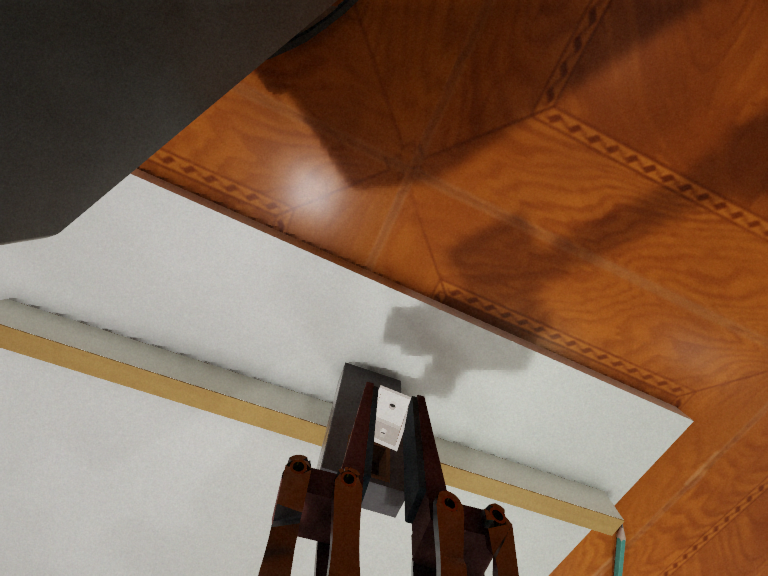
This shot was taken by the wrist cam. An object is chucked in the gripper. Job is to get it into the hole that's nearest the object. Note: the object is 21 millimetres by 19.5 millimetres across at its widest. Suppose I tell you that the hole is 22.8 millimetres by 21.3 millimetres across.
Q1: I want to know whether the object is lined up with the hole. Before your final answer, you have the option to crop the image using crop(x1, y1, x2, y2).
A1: crop(300, 400, 430, 530)
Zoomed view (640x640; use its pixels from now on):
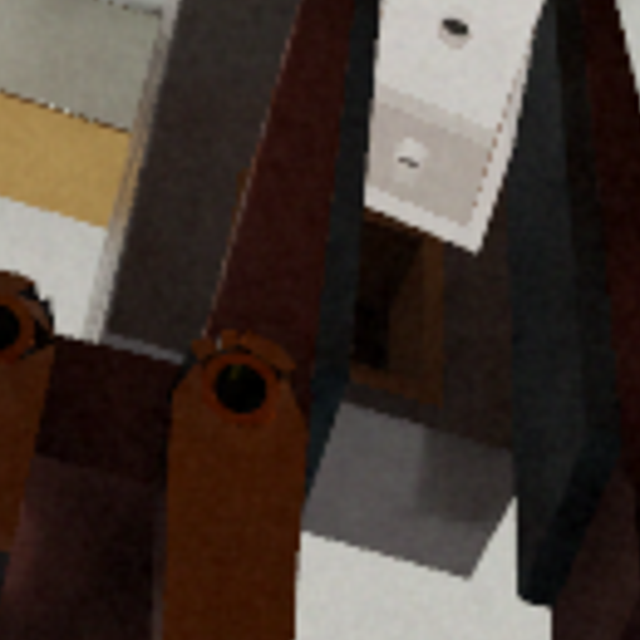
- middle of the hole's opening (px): [336, 280]
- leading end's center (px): [409, 158]
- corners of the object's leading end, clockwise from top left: [349, 73], [509, 140], [477, 253], [302, 177]
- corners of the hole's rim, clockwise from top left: [257, 186], [424, 238], [423, 382], [237, 327]
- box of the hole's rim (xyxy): [237, 186, 424, 382]
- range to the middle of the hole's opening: 21.8 cm
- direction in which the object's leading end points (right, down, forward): [-0.27, 0.92, 0.29]
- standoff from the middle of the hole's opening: 20.9 mm
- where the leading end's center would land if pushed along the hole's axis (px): [348, 287]

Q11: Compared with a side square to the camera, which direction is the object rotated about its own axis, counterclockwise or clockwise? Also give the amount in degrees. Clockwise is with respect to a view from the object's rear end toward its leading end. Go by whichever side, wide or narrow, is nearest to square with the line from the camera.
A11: 1 degree clockwise

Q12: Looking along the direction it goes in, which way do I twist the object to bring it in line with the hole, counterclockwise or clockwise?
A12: Twist it 14° counterclockwise.

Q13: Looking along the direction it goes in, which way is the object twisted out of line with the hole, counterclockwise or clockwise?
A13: It's twisted 14° clockwise out of line.

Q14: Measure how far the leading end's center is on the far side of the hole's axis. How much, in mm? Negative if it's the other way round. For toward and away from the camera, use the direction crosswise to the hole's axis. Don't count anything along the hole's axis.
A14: -0.1

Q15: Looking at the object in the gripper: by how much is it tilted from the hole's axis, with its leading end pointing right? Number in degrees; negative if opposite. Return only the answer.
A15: 5

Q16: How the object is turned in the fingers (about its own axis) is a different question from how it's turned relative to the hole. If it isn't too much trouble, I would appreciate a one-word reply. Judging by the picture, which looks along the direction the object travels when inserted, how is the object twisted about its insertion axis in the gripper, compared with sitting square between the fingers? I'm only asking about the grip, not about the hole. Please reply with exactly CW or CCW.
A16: CW
